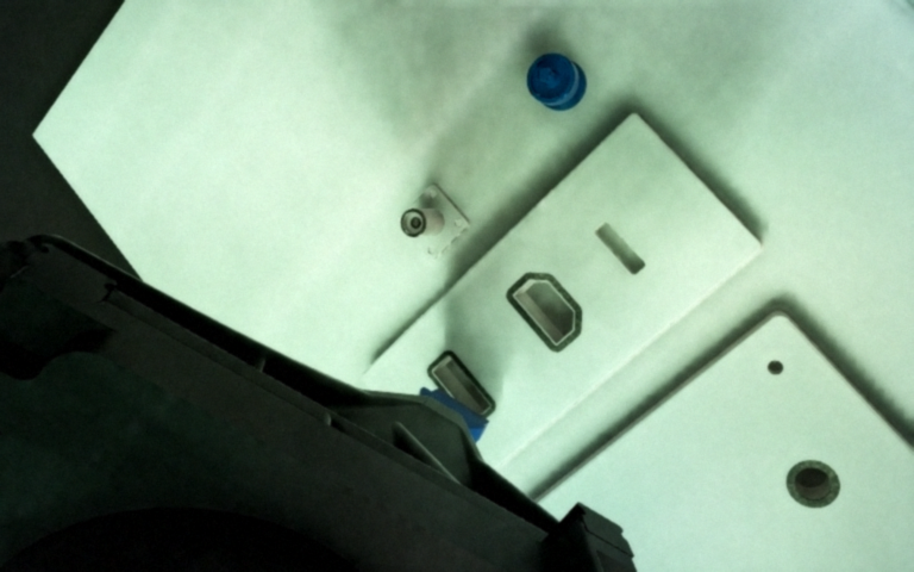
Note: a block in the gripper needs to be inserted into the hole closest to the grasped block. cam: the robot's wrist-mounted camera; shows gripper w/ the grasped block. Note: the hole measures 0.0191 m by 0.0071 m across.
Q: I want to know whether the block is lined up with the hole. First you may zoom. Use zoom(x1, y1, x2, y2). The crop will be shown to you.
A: zoom(390, 280, 590, 480)
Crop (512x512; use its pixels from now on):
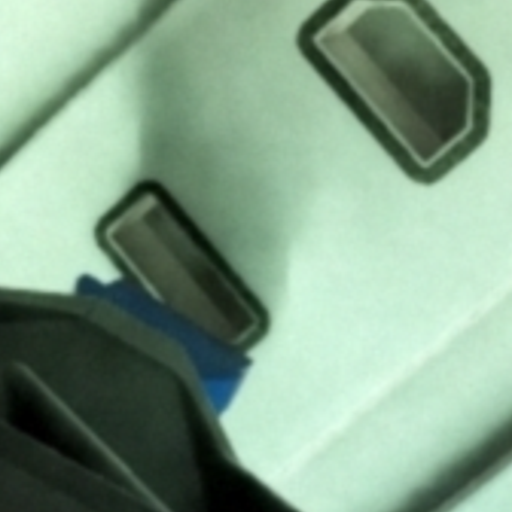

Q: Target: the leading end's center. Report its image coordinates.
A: (174, 342)

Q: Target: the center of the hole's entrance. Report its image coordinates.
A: (180, 276)

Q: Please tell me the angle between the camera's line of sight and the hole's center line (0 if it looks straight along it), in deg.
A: 24.2 deg

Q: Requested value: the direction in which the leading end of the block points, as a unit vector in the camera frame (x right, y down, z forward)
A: [0.36, -0.04, 0.93]

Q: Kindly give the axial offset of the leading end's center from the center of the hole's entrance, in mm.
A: 8.9 mm

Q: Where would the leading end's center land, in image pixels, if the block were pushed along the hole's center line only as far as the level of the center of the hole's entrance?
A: (200, 323)

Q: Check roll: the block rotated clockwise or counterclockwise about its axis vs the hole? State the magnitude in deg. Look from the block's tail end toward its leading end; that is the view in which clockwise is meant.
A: counterclockwise, 19.8 deg

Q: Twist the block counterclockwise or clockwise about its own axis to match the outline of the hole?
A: clockwise

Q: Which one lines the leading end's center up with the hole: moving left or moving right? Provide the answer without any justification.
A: left

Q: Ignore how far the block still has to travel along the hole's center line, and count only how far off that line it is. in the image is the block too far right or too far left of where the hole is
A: too far right

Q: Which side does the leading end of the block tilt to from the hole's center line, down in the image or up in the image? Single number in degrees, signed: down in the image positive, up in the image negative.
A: +3.1

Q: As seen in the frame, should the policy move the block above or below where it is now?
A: Above

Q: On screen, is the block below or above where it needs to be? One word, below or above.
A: below
